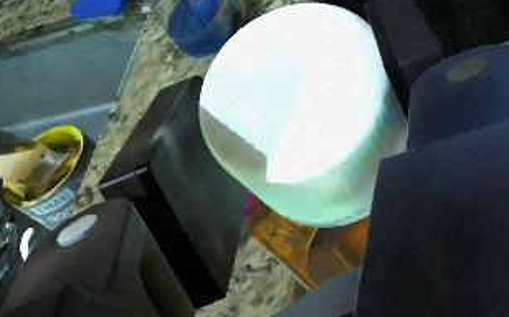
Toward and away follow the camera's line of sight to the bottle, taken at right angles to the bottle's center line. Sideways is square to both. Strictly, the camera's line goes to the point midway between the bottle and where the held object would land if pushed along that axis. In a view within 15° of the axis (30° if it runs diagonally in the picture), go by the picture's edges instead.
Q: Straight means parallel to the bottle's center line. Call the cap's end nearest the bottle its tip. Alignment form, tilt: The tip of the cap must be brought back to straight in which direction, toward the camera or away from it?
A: The tip must be brought back 17.9° toward the camera.
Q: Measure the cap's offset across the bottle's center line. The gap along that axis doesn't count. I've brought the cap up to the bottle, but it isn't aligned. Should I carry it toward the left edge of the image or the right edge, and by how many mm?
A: The left edge, 9 mm
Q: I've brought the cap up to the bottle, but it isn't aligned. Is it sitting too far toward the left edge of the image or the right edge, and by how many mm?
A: The right edge, 9 mm
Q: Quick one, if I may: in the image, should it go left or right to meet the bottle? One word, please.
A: left
